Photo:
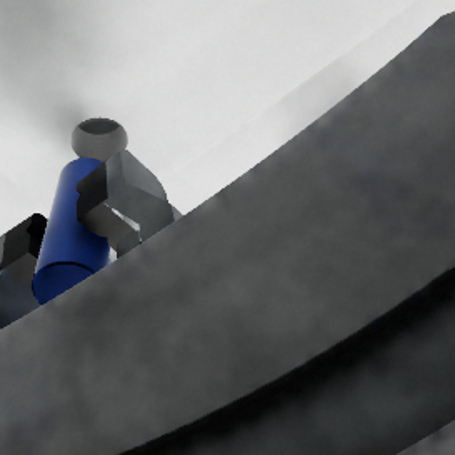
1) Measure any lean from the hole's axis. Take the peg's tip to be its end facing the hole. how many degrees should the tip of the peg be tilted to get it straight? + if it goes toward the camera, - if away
+13°
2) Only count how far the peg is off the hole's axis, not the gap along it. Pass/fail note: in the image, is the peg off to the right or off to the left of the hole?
Off to the left
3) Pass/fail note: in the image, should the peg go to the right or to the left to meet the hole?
To the right
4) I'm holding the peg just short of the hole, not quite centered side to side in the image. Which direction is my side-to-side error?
Leftward.
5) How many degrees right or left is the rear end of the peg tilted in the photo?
5° left.
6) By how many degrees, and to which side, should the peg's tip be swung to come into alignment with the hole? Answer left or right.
5 degrees, left
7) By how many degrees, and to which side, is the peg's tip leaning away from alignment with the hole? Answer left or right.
5 degrees, right
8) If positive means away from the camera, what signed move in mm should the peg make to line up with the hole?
-6 mm
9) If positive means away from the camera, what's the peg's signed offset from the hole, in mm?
+6 mm
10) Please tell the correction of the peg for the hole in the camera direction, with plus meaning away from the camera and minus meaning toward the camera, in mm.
-6 mm
